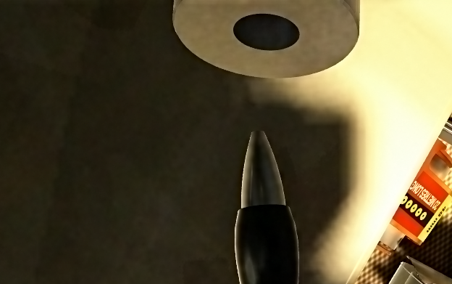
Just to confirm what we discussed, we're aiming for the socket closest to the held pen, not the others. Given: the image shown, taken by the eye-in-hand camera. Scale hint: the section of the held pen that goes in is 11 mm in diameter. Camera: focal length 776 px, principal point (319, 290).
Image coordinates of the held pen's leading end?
(257, 130)
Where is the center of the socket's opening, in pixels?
(266, 32)
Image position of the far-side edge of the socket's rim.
(265, 50)
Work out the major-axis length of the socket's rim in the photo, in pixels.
67 px
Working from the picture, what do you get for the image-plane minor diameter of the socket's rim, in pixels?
36 px
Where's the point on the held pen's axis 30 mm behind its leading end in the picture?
(268, 273)
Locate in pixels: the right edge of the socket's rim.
(299, 35)
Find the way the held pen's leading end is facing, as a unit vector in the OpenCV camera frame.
[-0.08, -0.99, 0.07]
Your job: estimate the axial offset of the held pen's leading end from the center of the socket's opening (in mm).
19.1 mm
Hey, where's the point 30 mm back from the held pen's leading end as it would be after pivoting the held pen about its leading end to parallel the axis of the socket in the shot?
(250, 269)
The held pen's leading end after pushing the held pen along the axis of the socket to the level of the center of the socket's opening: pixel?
(262, 48)
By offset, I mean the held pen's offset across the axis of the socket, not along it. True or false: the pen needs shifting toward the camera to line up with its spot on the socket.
True
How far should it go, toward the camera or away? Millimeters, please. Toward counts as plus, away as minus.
+6.2 mm
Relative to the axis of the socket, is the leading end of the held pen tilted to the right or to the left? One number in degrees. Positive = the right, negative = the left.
-7
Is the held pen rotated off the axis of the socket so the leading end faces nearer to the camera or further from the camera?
nearer
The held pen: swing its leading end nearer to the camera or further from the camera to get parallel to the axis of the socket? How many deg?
further, 9°
